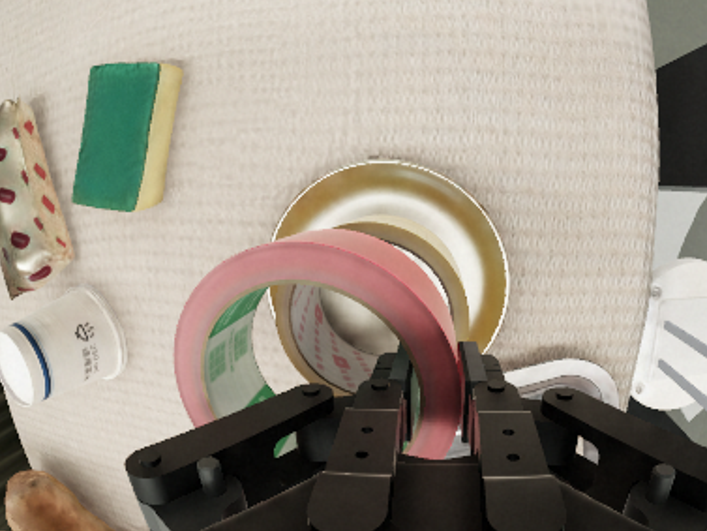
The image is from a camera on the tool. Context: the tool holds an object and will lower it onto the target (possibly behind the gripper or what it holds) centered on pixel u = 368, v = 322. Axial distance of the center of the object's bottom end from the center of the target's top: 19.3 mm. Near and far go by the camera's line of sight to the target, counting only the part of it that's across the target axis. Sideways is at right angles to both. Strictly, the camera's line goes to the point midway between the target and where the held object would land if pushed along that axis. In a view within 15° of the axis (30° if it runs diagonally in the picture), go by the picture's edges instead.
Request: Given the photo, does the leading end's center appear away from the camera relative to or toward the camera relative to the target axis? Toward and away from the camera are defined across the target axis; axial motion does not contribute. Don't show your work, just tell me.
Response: Away

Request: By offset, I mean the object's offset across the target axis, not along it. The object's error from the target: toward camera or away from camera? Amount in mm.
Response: Away from camera, 11 mm.

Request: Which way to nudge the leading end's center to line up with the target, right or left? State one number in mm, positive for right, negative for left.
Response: 7

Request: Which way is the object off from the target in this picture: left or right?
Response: left

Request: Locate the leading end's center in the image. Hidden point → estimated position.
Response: (334, 349)

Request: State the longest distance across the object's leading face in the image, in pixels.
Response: 235 px

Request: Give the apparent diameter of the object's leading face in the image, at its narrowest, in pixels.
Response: 211 px

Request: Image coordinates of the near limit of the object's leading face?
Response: (393, 246)

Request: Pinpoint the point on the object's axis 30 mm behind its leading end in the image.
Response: (315, 378)

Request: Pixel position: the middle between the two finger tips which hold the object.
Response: (437, 372)

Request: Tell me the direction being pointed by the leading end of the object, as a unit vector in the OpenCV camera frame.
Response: [0.03, -0.10, 0.99]

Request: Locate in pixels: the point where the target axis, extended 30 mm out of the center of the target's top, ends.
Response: (356, 347)

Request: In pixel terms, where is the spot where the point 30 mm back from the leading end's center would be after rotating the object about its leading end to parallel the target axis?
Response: (314, 379)

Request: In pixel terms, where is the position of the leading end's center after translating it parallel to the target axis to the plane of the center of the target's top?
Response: (344, 333)
